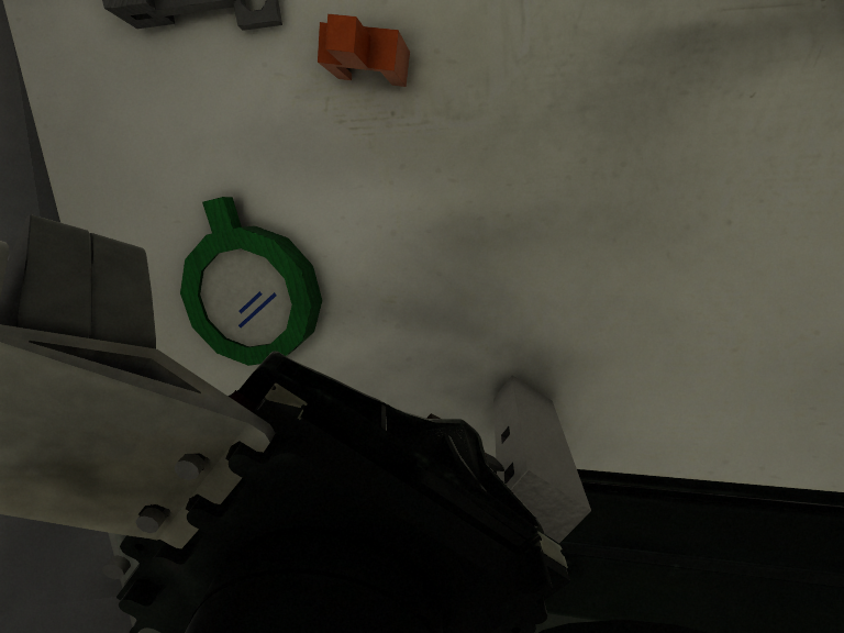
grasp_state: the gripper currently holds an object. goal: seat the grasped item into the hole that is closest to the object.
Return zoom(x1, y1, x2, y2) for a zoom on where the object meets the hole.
zoom(440, 420, 550, 530)
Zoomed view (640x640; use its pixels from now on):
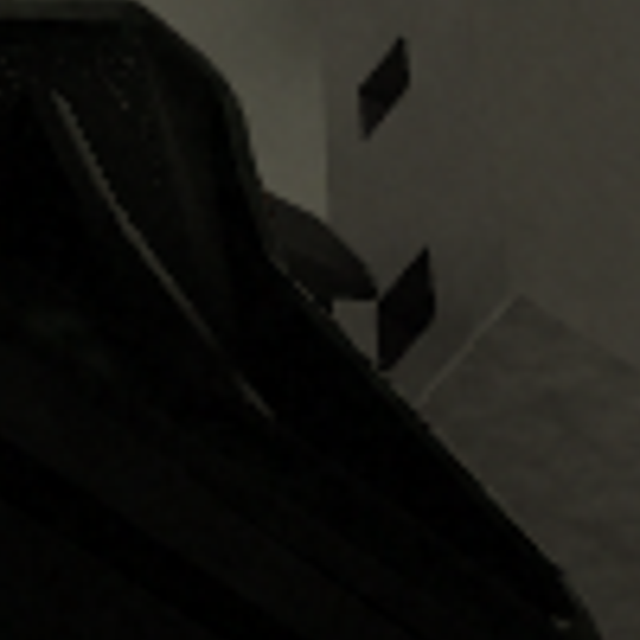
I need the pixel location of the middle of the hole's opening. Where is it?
(404,311)
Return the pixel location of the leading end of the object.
(369,283)
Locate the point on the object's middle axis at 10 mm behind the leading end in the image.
(294,246)
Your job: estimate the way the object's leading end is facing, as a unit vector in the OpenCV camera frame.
[0.77, 0.49, 0.40]
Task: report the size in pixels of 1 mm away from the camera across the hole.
4.3
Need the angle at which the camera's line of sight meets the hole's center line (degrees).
68
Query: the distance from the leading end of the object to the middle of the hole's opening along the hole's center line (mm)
3.0
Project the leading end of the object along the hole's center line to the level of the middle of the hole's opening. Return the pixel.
(397,301)
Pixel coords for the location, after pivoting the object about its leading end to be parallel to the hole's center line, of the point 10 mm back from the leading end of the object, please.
(279,225)
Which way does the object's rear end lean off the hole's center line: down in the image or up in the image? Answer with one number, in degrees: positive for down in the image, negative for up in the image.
5
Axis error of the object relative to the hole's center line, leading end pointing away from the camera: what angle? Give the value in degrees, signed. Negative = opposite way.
22
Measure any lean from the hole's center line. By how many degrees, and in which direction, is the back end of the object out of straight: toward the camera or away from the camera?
22°, toward the camera
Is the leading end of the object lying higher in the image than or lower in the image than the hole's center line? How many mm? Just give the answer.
0.4 mm higher
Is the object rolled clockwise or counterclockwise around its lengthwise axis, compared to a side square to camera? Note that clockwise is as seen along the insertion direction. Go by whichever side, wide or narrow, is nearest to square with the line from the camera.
clockwise
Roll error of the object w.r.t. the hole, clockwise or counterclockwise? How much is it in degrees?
Hard to tell from this view: probably between 7° clockwise and 35° counterclockwise. A closer look or another angle would help.
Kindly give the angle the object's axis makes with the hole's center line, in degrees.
23
